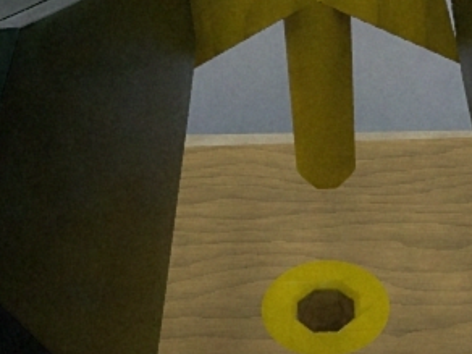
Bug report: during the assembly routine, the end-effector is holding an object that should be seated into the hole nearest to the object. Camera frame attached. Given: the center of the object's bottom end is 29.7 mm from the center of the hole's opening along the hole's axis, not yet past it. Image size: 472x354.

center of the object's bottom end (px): (326,172)
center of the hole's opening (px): (325,305)
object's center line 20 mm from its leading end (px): (321,86)
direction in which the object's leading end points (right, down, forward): [0.06, 0.82, 0.57]
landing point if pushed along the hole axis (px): (334,304)
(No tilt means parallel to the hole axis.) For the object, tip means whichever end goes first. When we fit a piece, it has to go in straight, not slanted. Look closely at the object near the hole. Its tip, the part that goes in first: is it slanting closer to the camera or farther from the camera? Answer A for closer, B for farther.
B
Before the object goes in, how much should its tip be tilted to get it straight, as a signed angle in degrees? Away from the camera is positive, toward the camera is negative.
-12°
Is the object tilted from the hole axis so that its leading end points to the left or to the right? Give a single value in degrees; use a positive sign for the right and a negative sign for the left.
0
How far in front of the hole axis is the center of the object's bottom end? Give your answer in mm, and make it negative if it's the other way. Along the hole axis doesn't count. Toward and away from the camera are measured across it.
0
